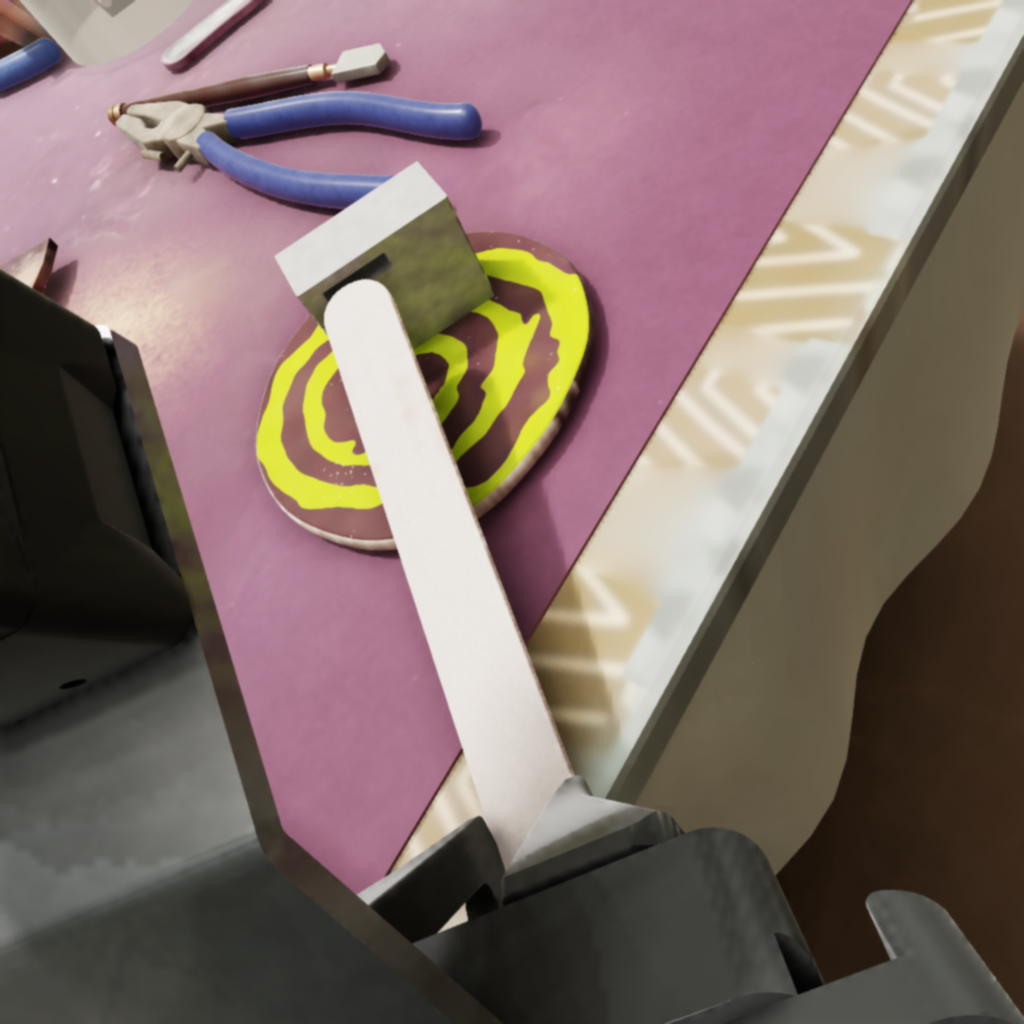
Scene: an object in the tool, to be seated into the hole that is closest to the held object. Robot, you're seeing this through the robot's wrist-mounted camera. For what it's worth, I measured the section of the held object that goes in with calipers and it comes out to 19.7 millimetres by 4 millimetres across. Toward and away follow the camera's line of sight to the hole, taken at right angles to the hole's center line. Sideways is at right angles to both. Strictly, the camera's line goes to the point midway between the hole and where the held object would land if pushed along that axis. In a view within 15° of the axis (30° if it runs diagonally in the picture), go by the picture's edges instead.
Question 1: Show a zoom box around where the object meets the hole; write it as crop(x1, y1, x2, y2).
crop(270, 180, 540, 450)
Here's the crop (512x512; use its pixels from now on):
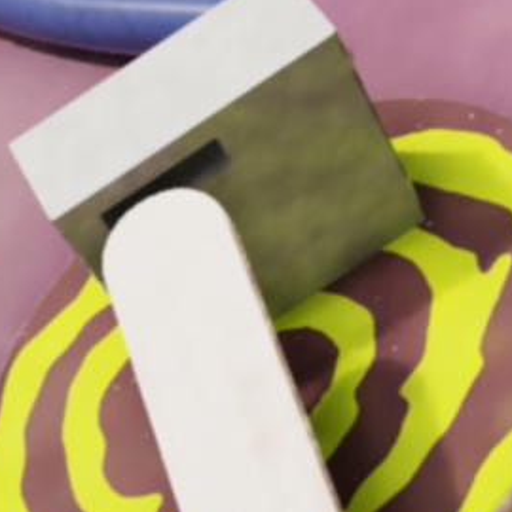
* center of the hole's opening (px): (166, 189)
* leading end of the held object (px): (153, 204)
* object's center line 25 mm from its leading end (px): (200, 338)
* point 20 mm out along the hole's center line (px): (214, 264)
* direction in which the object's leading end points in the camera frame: [-0.34, -0.84, 0.42]
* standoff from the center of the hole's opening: 4.2 mm
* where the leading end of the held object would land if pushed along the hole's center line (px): (143, 189)
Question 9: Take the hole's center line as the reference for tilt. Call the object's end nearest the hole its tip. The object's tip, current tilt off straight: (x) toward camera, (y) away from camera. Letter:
x
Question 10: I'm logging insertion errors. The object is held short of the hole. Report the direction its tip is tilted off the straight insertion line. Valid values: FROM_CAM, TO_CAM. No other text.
TO_CAM
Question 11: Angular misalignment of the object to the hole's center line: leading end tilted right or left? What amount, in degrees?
10 degrees right
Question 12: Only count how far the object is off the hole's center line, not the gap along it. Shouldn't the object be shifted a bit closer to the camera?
No
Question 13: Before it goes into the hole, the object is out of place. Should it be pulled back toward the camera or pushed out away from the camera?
Pushed out
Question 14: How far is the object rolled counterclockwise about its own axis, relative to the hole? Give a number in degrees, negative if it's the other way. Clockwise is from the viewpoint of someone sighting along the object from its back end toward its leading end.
2
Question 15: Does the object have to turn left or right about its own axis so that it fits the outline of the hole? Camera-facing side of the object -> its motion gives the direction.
right
